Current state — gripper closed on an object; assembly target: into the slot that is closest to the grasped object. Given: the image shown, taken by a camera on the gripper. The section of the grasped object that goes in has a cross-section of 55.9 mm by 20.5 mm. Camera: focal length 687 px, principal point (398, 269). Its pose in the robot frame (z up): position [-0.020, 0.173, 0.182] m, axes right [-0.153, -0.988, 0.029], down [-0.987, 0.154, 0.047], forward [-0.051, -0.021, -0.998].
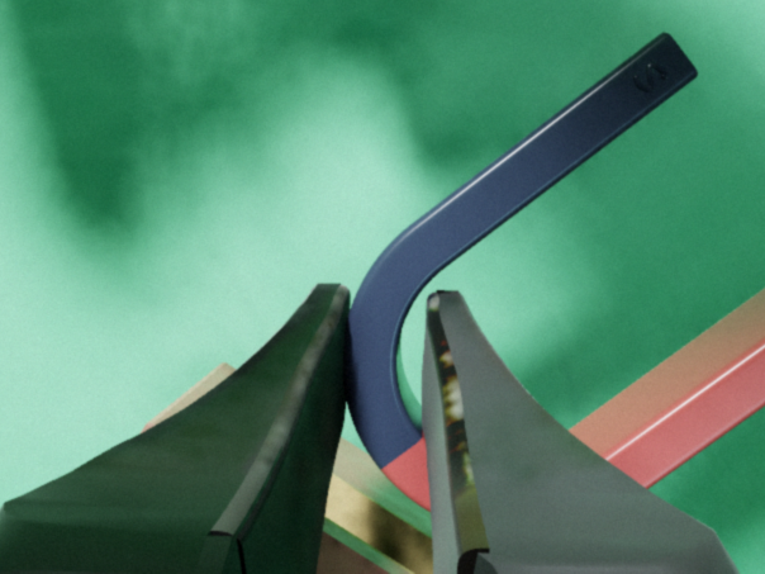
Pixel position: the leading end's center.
(381, 449)

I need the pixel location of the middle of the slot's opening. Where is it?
(371, 521)

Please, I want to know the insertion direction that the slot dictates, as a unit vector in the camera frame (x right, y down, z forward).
[-0.55, 0.83, 0.02]

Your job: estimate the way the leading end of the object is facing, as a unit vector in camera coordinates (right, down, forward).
[-0.79, 0.60, 0.07]

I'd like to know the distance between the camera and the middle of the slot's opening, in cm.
15.4 cm

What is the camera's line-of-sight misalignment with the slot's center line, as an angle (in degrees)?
71 degrees

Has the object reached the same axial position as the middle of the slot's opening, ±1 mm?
No

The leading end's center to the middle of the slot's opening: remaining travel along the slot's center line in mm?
19.1 mm

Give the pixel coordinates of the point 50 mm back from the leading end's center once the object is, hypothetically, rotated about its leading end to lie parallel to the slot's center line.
(535, 218)

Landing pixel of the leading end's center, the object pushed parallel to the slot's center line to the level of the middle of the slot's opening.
(323, 536)

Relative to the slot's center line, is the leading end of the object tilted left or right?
Left

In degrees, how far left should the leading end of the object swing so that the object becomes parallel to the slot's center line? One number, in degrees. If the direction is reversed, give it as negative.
-19

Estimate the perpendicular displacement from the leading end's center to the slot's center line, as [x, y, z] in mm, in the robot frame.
[-7.0, -7.7, -19.8]

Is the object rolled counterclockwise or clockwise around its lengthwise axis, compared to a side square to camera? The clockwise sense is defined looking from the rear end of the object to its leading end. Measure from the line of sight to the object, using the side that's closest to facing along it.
Counterclockwise

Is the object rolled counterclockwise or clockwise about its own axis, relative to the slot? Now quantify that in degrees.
Clockwise, 2 degrees

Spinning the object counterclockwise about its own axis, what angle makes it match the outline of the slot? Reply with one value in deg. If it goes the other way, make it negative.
2

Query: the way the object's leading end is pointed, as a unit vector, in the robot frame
[-0.48, 0.88, -0.07]

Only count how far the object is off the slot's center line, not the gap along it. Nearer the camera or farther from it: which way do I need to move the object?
Farther from it.

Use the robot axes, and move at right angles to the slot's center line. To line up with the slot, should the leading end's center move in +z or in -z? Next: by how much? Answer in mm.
-z, 19.8 mm

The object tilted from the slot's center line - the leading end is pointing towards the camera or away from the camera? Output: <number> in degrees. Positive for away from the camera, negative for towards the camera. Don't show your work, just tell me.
0

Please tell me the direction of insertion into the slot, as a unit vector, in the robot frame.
[-0.74, 0.67, 0.00]

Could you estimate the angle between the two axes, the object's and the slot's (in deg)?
19 degrees
